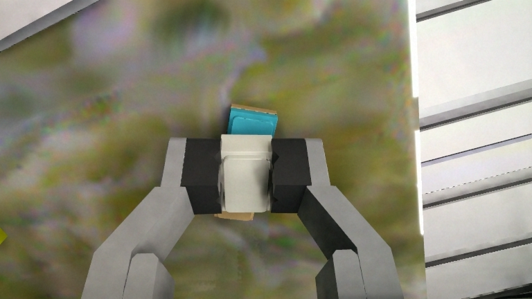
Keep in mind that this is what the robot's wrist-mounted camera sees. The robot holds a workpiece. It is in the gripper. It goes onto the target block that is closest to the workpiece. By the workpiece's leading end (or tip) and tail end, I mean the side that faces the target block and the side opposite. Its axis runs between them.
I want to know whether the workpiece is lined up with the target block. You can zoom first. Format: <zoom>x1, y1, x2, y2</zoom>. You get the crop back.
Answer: <zoom>190, 90, 320, 220</zoom>
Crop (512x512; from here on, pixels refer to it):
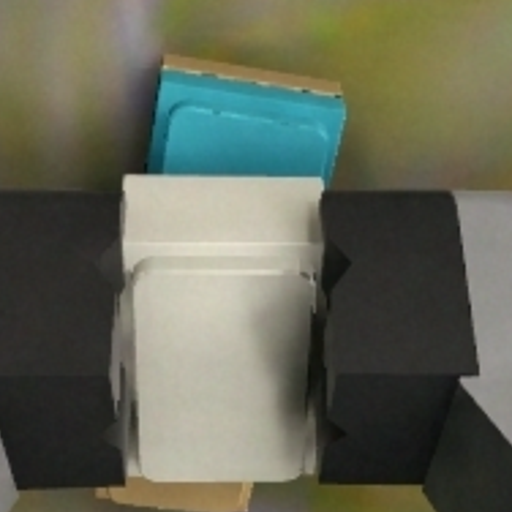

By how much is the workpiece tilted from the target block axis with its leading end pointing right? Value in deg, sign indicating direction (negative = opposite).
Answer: 0.2

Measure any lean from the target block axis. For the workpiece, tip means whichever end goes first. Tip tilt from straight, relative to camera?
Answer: 5.5° toward the camera.

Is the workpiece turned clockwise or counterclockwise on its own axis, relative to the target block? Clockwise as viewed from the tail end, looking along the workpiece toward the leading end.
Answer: Counterclockwise

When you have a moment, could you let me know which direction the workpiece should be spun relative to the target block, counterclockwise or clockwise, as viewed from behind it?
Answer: Clockwise

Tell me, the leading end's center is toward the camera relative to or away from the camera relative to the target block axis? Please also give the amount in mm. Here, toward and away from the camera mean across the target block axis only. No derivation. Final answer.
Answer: 0.0 mm

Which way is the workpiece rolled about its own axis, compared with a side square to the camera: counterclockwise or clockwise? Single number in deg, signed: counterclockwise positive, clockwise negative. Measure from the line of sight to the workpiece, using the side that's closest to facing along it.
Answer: -0.8

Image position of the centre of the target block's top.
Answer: [222, 271]

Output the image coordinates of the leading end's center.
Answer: [222, 294]

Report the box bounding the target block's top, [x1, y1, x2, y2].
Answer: [121, 103, 335, 416]

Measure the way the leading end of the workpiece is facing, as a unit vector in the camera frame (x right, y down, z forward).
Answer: [-0.05, -0.56, 0.82]

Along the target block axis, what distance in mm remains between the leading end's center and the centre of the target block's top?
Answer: 3.8 mm

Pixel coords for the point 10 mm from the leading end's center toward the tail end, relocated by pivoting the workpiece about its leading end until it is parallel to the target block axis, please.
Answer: [222, 361]

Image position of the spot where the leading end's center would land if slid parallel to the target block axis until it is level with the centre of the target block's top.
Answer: [221, 271]
